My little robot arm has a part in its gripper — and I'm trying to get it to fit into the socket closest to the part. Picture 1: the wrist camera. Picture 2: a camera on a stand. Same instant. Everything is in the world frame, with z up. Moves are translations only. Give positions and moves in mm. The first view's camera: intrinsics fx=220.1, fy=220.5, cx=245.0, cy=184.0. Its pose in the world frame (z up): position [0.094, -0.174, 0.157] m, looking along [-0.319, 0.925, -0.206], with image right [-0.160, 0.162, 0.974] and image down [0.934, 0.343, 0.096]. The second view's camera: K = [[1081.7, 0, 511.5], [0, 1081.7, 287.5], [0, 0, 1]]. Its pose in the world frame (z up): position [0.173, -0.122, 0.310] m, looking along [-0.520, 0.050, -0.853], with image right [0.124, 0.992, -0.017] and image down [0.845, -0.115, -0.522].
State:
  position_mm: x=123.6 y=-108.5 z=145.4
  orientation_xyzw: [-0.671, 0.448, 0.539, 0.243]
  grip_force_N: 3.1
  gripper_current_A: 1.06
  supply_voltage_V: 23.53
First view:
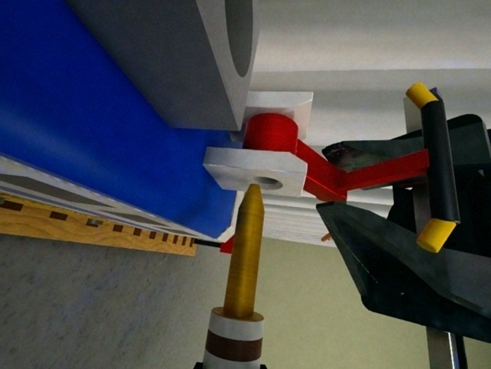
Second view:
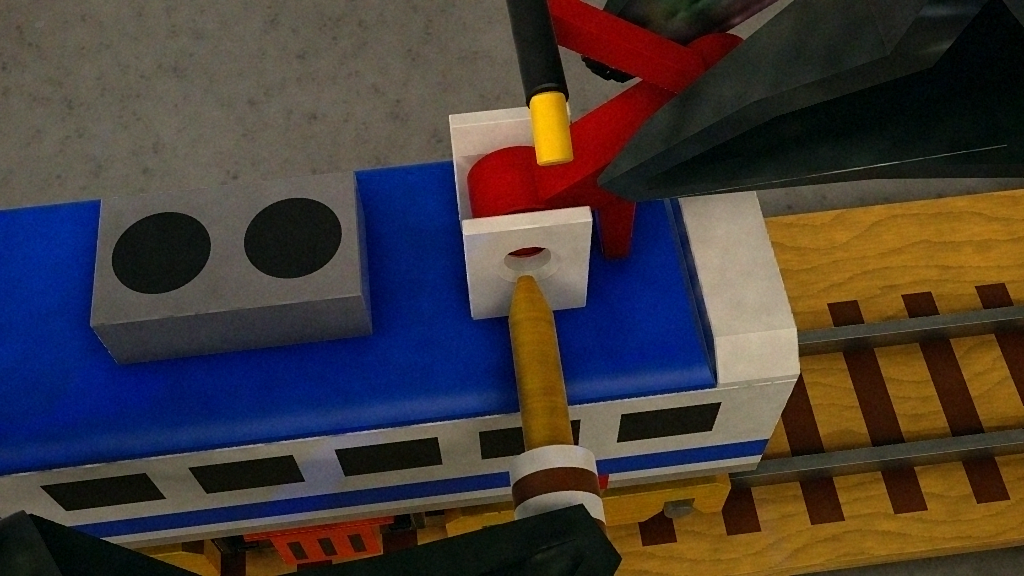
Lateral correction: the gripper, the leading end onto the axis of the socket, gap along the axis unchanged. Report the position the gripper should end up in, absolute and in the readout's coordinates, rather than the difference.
x=123.7 y=-107.7 z=148.3
